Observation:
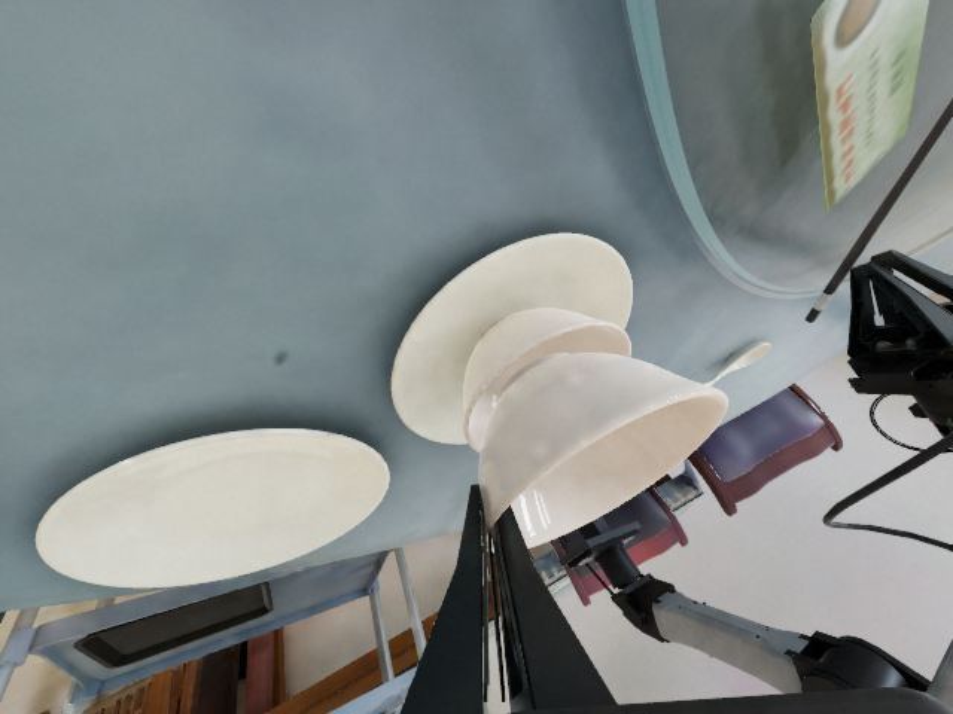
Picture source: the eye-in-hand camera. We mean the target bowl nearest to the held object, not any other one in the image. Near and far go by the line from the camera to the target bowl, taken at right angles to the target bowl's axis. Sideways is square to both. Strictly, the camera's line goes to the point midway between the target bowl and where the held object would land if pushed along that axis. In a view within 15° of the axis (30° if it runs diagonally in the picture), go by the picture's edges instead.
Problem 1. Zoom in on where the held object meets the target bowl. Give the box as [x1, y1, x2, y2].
[310, 120, 690, 500]
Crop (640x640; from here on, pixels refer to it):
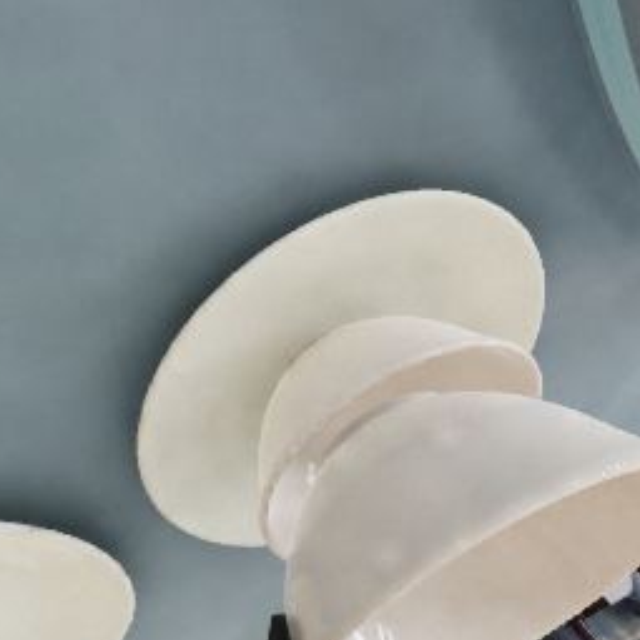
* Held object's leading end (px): (386,453)
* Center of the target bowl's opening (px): (407,470)
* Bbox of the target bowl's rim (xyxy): [269, 348, 534, 563]
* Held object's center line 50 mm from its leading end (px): (487,597)
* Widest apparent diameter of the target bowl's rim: 306 px
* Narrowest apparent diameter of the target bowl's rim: 146 px
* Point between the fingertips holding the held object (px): (294,633)
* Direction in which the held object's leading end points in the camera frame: [-0.38, -0.66, 0.65]
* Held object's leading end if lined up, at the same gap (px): (414,481)
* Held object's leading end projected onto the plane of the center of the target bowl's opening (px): (378,441)

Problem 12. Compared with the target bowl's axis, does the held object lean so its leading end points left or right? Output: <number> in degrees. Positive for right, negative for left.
1

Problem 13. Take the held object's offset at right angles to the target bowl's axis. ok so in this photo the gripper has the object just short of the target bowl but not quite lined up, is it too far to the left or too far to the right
too far to the left

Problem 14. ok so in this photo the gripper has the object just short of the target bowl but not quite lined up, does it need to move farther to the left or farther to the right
farther to the right

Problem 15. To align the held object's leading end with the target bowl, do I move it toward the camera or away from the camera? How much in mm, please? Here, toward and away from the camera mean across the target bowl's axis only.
Away, 27.1 mm

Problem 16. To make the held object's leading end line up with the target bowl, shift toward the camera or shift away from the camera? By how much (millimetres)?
Away, 27.1 mm
